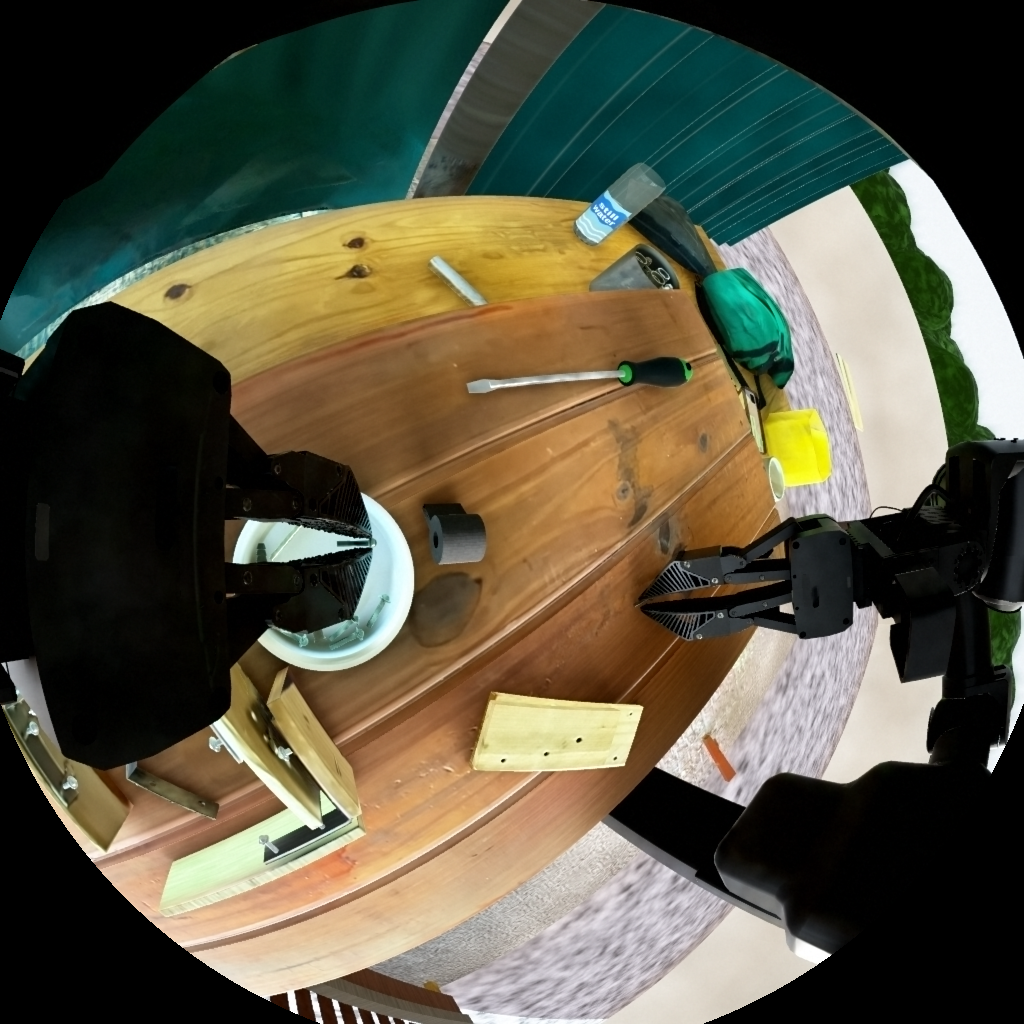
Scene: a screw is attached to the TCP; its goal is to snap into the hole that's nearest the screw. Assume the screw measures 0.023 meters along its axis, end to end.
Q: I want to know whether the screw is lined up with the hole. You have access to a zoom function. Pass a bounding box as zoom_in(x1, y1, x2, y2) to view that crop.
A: zoom_in(330, 470, 470, 610)
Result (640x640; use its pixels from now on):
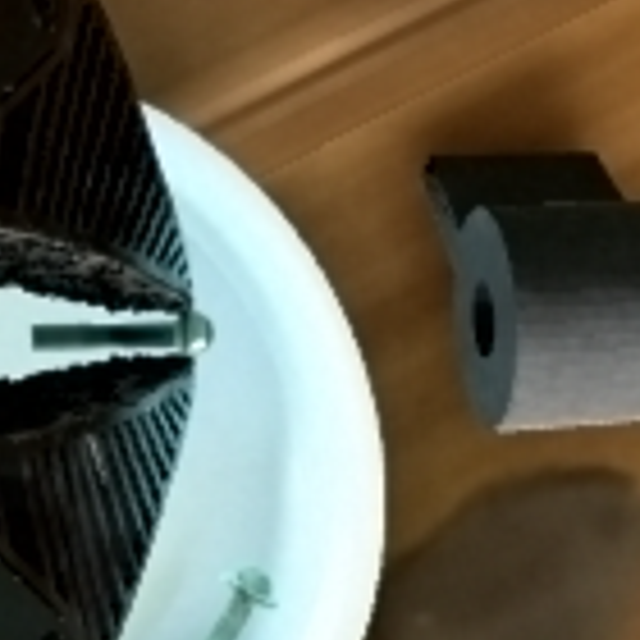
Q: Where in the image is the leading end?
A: (214, 332)
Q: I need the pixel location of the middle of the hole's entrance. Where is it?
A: (483, 318)
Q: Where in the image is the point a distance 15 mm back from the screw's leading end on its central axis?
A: (93, 336)
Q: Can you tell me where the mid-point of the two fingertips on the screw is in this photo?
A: (143, 333)
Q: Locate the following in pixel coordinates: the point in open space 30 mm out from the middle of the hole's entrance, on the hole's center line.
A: (237, 330)
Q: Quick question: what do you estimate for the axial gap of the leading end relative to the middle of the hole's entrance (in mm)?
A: 31.7
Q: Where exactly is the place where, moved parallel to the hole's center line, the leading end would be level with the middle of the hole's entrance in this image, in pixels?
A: (464, 320)
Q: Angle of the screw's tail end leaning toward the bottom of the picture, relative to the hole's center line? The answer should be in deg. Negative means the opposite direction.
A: -1
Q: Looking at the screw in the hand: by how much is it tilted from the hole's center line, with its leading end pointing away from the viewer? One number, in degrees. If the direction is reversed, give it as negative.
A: -13
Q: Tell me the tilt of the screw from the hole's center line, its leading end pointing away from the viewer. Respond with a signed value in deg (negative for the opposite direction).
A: -13
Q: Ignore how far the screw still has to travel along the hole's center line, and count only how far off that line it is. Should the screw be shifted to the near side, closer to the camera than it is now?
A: Yes
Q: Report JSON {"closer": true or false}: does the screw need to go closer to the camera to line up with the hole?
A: {"closer": true}
